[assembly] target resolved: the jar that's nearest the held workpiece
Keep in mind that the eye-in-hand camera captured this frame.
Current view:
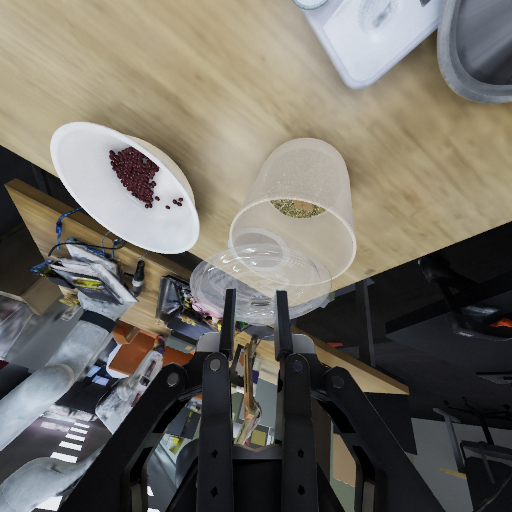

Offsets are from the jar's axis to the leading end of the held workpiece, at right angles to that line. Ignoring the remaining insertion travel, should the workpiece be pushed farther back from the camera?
No.

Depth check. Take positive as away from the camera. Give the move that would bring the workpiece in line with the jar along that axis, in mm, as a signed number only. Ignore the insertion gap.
-12

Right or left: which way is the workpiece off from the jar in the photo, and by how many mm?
Left, 14 mm

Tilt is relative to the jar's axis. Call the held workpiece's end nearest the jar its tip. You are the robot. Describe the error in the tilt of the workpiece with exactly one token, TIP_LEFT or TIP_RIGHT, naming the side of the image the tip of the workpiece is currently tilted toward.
TIP_LEFT

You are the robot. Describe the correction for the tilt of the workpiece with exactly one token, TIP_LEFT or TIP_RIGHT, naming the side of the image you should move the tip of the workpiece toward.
TIP_RIGHT
